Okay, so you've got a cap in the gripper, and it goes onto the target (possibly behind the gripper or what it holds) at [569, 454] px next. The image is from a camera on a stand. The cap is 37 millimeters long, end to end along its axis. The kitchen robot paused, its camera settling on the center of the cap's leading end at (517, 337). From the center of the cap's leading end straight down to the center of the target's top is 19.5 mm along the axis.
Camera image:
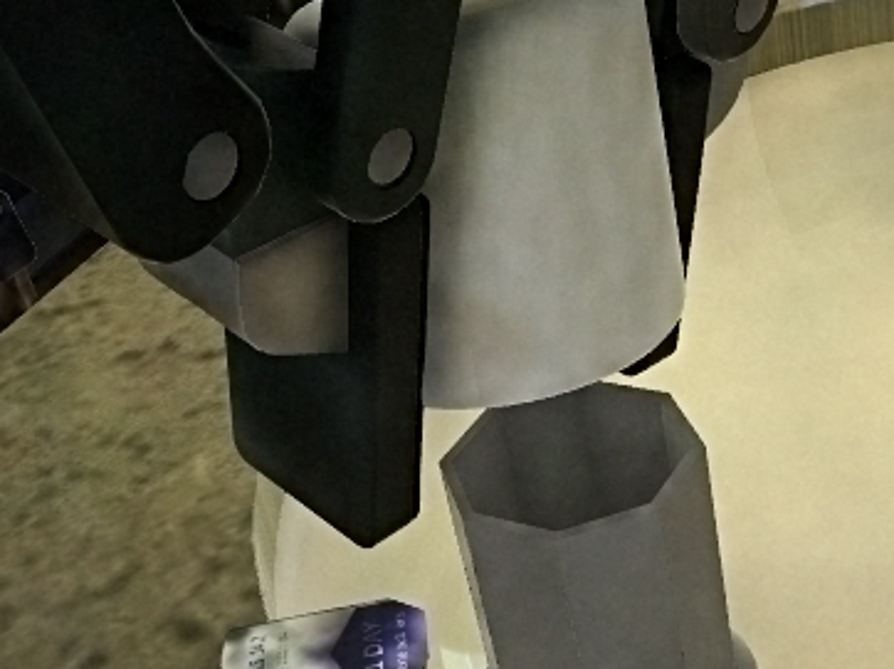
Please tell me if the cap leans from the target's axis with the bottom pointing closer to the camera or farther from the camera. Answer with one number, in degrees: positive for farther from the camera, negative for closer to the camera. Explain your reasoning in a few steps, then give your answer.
If it were straight, the cap would be seen about 59° from end-on
It's seen about 67° from end-on
Its top leans 67 - 59 = 8° farther from the camera, so its bottom points closer to the camera
Answer: -8
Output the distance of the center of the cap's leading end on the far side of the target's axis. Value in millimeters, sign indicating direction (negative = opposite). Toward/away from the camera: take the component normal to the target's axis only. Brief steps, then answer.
Bottom at (517, 337), target at (569, 454)
Gap along the axis ≈ 19.5 mm
Pushed straight on, it lands at (548, 487)
Its miss has a component of 28.4 px closer to the camera
Scale that way ≈ 5.37 px/mm
Offset = 28.4 / 5.37 = 5.3 mm
Answer: -5.3
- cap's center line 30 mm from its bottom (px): (462, 52)
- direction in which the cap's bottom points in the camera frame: [0.19, 0.89, 0.41]
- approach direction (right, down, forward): [0.19, 0.83, 0.53]
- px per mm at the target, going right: 9.0
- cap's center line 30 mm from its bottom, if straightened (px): (463, 66)
